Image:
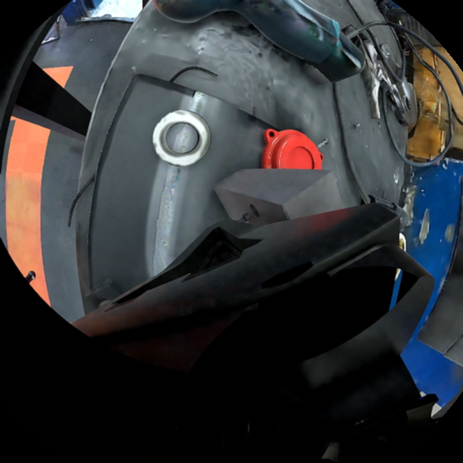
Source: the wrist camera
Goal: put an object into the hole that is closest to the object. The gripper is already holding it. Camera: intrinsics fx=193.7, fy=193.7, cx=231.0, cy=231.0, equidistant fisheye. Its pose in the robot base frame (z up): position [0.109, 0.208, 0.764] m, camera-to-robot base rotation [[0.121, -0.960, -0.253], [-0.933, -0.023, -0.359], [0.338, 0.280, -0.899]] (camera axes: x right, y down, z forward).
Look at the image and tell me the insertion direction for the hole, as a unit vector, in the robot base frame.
[0.59, -0.80, 0.00]
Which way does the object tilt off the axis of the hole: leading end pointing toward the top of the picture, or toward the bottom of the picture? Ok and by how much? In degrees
0°
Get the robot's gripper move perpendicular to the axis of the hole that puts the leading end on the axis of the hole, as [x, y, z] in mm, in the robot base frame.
[2.9, 2.1, 7.0]
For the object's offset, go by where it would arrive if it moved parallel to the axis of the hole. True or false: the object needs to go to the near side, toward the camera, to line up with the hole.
True
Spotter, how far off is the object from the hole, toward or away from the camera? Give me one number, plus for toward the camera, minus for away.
-8 mm
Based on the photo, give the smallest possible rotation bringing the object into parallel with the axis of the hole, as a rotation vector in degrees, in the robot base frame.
[0, 0, 0]
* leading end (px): (248, 215)
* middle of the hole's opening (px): (254, 210)
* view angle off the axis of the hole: 73°
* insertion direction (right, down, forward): [0.82, -0.55, 0.14]
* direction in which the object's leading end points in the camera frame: [0.83, -0.54, 0.13]
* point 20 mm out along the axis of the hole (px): (219, 234)
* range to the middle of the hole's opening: 9.2 cm
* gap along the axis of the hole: 0.002 m
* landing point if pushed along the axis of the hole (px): (251, 213)
